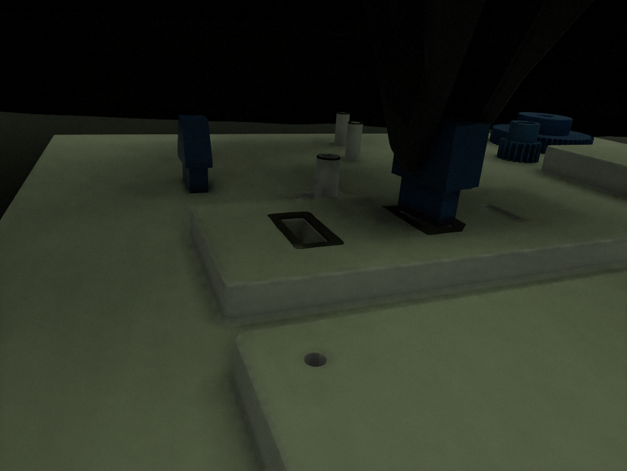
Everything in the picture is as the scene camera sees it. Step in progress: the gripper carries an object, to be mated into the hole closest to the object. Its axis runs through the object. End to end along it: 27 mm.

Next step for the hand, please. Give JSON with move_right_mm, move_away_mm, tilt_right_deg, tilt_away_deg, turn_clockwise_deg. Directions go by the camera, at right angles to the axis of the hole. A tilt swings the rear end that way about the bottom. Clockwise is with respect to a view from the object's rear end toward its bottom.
{"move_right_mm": -0.1, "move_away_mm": -0.4, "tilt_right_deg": 0, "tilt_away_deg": 1, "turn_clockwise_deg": 0}
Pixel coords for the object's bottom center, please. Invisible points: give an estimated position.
[427, 215]
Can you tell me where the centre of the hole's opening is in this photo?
[426, 217]
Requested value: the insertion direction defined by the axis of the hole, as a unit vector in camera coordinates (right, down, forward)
[-0.06, 0.93, 0.37]
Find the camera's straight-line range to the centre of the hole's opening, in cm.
13.6 cm
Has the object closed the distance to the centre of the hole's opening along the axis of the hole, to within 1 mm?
Yes
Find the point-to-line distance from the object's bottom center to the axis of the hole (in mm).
0.4 mm
